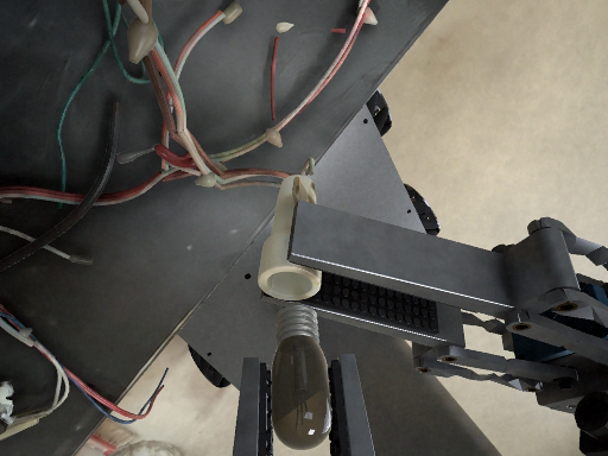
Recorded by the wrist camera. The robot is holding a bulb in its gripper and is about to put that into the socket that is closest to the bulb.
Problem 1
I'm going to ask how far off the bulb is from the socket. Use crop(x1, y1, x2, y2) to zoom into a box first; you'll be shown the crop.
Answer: crop(150, 196, 410, 456)
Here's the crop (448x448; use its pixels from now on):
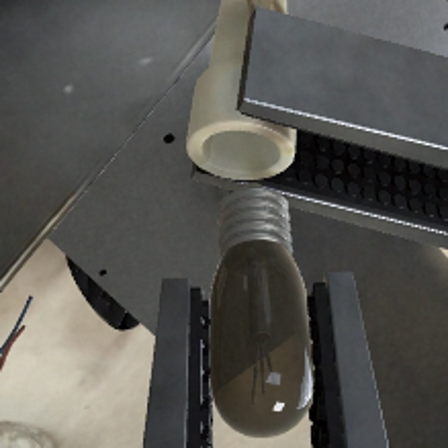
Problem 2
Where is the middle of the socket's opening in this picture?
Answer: [240, 153]
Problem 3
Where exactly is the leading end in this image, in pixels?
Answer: [252, 187]
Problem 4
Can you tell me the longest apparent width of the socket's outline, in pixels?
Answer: 77
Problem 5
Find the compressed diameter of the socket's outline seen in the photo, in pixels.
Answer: 41
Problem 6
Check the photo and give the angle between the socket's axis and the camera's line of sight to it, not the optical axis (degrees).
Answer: 58
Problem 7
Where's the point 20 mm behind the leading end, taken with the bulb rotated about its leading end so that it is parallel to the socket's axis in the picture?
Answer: [244, 286]
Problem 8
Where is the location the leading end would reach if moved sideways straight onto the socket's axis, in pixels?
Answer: [238, 174]
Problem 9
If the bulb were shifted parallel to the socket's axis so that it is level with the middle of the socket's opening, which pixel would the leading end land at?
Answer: [253, 167]
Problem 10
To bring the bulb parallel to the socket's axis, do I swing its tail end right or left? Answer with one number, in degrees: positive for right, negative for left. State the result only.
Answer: -6
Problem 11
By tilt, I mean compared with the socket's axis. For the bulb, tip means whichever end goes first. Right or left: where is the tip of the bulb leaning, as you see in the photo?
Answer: left
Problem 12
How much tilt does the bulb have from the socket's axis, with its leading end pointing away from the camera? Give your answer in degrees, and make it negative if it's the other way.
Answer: 8
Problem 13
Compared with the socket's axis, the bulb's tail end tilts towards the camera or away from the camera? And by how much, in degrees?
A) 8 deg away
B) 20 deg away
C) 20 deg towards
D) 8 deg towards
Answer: D
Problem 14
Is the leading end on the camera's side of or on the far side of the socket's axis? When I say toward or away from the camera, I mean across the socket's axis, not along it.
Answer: Far side
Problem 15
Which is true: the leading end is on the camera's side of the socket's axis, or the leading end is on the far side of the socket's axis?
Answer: Far side
